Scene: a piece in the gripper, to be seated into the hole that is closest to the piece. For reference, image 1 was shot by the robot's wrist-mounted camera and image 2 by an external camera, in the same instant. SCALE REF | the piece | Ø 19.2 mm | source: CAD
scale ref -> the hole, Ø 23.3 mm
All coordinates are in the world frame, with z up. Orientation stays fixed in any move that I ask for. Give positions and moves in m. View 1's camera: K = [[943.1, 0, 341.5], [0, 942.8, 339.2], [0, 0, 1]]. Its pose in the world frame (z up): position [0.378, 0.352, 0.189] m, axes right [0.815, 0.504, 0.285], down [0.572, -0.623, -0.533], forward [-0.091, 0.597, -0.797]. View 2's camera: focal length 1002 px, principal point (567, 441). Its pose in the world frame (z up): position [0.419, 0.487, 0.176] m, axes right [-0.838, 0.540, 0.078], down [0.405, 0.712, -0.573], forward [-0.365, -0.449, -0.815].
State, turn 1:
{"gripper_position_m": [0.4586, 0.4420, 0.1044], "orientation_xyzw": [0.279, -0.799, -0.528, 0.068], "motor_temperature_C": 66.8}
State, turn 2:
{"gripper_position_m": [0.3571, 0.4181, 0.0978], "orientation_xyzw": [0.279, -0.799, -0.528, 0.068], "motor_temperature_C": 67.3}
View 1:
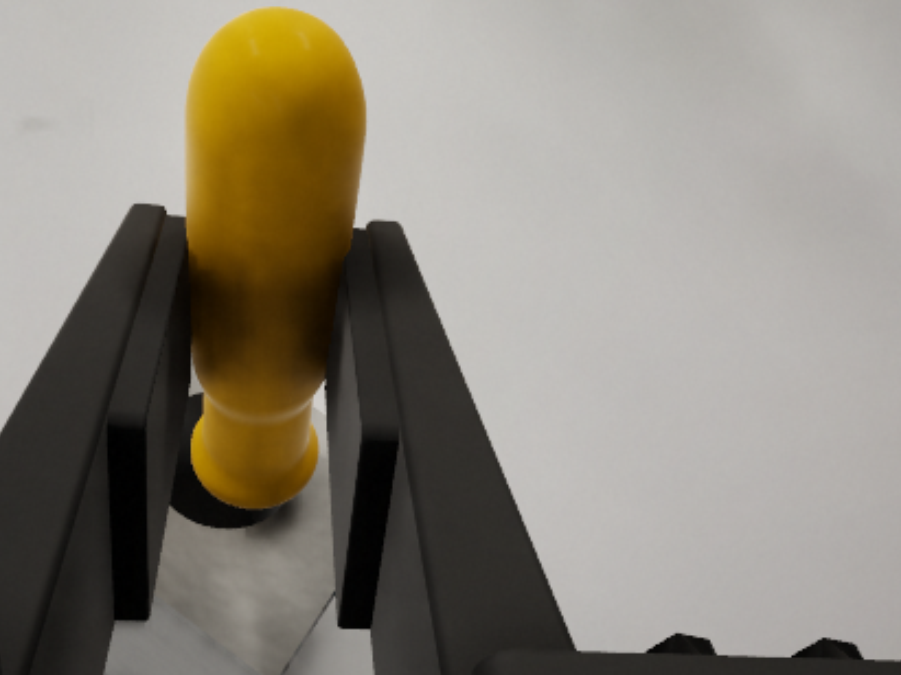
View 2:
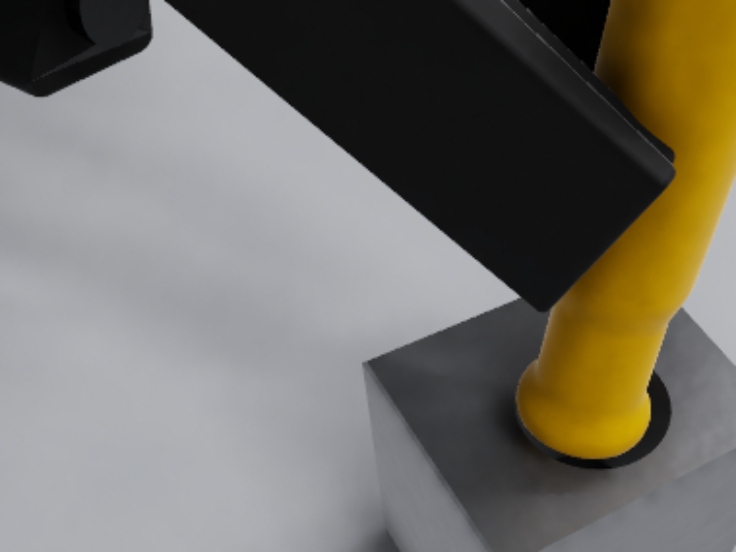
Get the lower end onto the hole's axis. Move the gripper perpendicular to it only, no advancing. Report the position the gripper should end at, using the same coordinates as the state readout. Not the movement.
[0.3533, 0.4161, 0.0978]

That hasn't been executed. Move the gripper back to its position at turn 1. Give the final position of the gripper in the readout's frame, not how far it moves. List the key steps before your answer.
Now at [0.3571, 0.4181, 0.0978]
Move by [0.1015, 0.0239, 0.0066]
x: 0.3571 + 0.1015 = 0.4586
y: 0.4181 + 0.0239 = 0.4420
z: 0.0978 + 0.0066 = 0.1044
Answer: [0.4586, 0.4420, 0.1044]

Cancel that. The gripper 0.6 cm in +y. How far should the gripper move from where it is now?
[0.0000, 0.0060, 0.0000]
